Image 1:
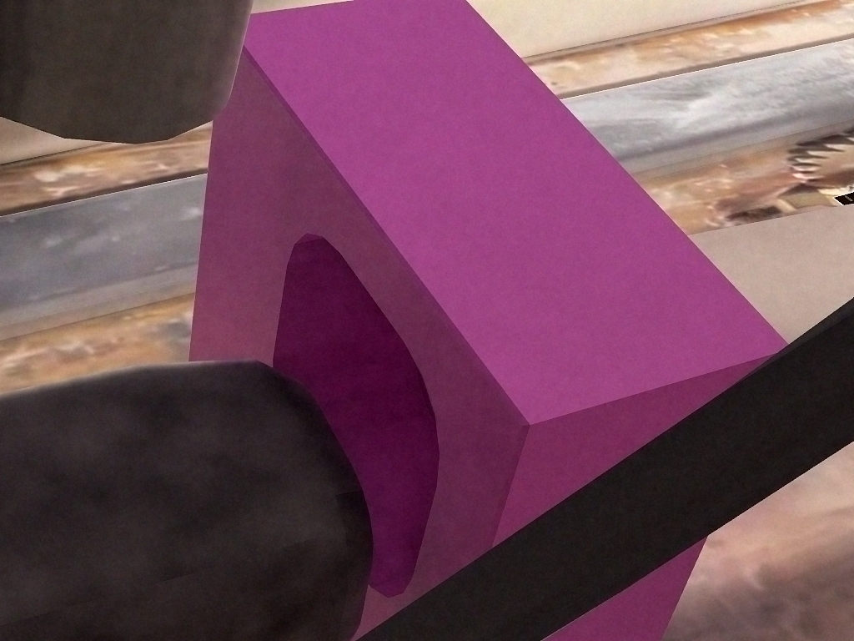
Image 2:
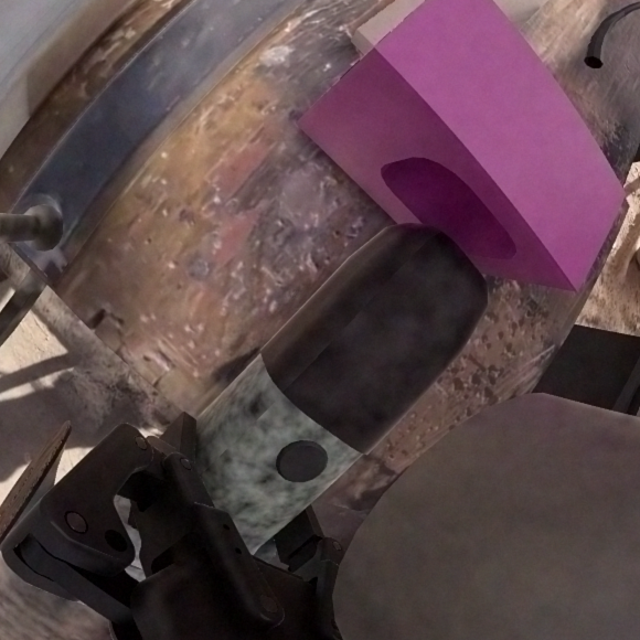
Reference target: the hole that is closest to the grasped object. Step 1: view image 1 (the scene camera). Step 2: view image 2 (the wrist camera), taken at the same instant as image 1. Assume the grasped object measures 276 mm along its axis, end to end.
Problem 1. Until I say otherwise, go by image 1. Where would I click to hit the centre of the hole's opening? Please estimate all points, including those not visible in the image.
(347, 416)
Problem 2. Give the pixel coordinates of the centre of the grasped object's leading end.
(320, 508)
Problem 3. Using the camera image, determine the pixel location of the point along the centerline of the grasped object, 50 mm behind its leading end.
(54, 578)
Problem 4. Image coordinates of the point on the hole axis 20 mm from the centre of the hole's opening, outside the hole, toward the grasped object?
(253, 442)
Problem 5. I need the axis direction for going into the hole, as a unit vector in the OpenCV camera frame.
[0.86, -0.21, 0.46]
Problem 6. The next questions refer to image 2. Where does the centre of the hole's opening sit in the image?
(445, 211)
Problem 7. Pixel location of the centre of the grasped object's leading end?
(444, 256)
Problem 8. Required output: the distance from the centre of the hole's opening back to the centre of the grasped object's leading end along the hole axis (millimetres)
12.8 mm
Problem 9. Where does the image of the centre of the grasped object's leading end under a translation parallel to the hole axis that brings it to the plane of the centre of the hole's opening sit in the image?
(460, 234)
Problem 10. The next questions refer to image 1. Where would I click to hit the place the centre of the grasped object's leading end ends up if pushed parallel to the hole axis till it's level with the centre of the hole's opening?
(380, 490)
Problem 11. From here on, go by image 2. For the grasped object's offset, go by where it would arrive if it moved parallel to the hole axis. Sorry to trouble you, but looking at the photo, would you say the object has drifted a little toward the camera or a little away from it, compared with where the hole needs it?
away
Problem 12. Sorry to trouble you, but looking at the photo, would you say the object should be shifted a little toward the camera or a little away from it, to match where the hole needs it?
toward
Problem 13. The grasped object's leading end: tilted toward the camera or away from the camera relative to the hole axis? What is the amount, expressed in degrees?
Away, 0.3 degrees
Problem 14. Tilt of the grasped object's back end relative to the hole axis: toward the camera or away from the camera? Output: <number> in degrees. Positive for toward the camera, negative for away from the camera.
0.3
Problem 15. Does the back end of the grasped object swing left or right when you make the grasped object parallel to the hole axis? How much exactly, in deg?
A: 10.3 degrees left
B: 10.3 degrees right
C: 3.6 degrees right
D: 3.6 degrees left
C
